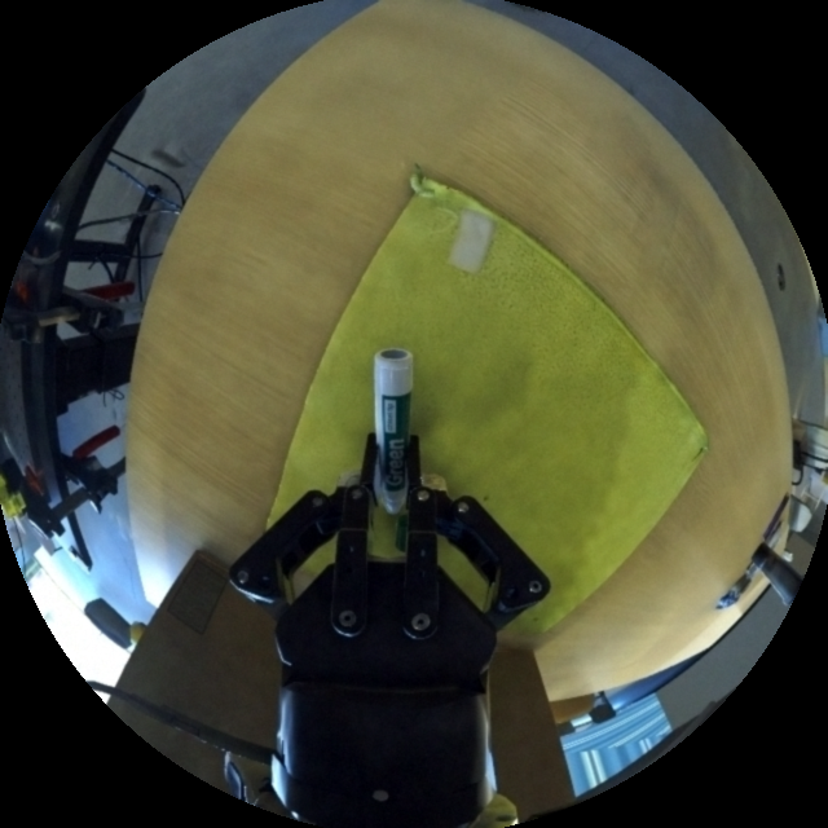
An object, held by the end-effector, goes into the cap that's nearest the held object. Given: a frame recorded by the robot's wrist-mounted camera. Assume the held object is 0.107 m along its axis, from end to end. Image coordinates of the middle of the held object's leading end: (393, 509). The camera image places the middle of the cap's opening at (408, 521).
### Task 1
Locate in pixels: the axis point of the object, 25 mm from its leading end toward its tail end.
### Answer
(393, 483)
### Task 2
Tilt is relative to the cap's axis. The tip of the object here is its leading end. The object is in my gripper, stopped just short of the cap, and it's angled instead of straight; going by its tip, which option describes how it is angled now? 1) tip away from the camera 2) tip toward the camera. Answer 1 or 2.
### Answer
1
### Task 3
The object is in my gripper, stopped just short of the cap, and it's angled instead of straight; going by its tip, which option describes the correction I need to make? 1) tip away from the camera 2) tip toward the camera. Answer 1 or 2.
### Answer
2
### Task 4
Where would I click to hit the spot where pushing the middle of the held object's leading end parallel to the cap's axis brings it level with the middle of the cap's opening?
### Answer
(393, 522)
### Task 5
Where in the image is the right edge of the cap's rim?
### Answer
(418, 521)
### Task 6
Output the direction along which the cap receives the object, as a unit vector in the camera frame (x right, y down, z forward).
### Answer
[-0.03, 0.95, 0.32]
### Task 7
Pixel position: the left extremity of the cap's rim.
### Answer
(397, 521)
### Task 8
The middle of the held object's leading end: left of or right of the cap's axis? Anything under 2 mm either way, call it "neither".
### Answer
Left
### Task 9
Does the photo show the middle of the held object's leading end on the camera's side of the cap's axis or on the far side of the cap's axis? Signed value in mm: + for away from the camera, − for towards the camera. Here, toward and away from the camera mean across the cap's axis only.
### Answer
-2.2
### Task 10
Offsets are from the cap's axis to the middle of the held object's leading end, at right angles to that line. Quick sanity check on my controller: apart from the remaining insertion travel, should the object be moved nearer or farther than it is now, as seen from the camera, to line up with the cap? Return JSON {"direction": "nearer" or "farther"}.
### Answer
{"direction": "farther"}
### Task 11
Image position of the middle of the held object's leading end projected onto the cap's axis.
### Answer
(408, 507)
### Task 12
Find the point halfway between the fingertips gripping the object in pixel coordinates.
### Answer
(393, 445)
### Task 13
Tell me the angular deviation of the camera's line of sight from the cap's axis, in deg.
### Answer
50.1
